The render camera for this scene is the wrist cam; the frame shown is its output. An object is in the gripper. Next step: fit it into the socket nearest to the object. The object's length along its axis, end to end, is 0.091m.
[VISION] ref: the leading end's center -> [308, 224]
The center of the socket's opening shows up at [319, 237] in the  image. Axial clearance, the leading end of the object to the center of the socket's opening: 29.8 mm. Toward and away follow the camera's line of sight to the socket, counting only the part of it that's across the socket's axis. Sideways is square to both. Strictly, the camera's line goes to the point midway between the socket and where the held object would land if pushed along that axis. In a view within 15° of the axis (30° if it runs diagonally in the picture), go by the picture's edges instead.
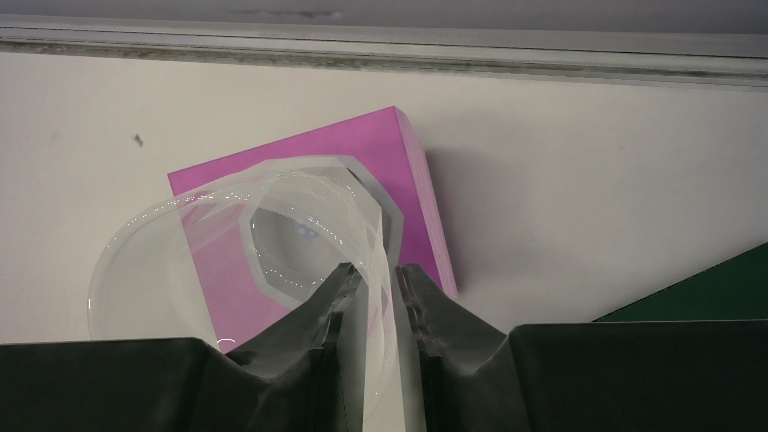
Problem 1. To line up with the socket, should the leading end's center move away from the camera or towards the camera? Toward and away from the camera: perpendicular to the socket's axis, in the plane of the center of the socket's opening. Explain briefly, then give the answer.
Leading end at [308, 224], socket at [319, 237]
Gap along the axis ≈ 29.8 mm
Pushed straight in, it lands at [327, 216]
Its miss has a component of 16.1 px towards the camera
Scale that way ≈ 1.89 px/mm
Offset = 16.1 / 1.89 = 8.5 mm
Answer: away
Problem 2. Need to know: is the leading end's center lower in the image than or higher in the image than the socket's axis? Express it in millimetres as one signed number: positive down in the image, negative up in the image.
-7.7
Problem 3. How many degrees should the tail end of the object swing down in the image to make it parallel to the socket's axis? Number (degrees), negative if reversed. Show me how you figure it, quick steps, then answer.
Leading end at [308, 224]
50 mm back along its center line: [279, 275]
If it were straight, that would be at [262, 244]
The difference has a component of 35.1 px down in the image
At about 2.9 px/mm, that's 35.1 / 2.9 = 12.1 mm
Its tail end leans asin(12.1 / 50) = 14° that way, so its leading end points up in the image
Answer: -14
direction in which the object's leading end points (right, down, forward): [0.06, -0.33, 0.94]
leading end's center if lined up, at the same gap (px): [299, 247]
